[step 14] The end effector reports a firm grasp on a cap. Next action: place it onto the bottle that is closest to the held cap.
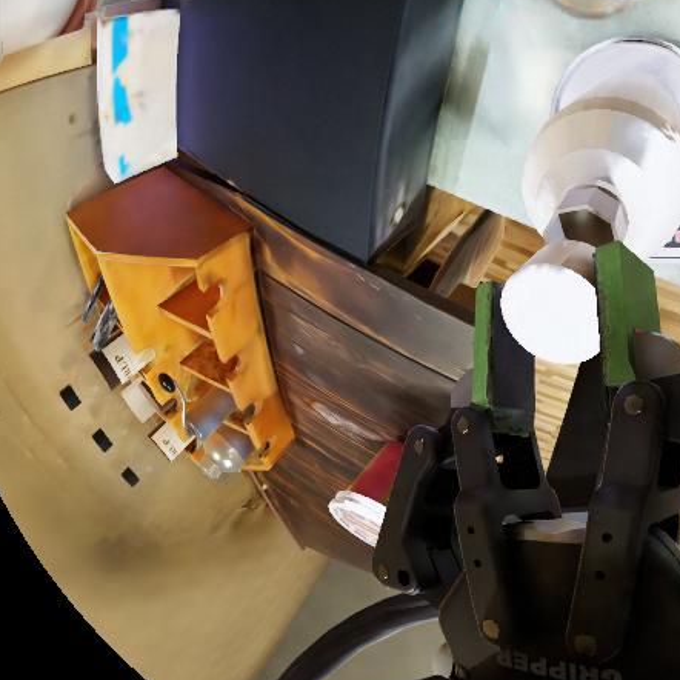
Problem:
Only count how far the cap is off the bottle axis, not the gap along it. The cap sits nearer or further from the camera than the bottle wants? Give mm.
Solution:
Further, 8.3 mm.
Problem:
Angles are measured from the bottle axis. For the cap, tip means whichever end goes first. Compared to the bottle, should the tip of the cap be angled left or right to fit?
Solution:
Left.
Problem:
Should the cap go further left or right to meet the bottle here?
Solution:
left
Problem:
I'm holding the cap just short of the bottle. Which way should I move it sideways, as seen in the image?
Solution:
Left.
